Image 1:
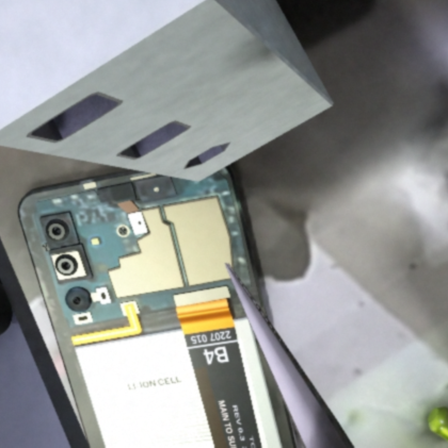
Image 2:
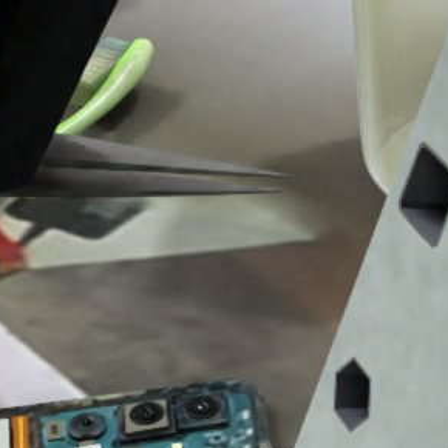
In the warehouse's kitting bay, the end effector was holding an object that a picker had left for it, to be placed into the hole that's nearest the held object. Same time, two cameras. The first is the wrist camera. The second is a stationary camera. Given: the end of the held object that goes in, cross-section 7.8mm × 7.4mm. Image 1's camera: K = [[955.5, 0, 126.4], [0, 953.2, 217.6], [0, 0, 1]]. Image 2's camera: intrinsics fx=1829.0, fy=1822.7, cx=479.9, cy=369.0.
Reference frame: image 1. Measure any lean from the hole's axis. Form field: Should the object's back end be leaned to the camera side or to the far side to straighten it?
The back end should be leaned 2° to the far side.
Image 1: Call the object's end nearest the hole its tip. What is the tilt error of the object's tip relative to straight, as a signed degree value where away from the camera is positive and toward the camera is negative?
+2°
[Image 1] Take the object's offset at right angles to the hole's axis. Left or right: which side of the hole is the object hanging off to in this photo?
right
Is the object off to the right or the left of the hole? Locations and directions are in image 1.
It's off to the right.
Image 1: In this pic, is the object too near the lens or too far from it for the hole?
Too near
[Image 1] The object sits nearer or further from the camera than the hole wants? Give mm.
Nearer, 2.0 mm.
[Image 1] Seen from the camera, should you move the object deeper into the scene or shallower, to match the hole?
Deeper
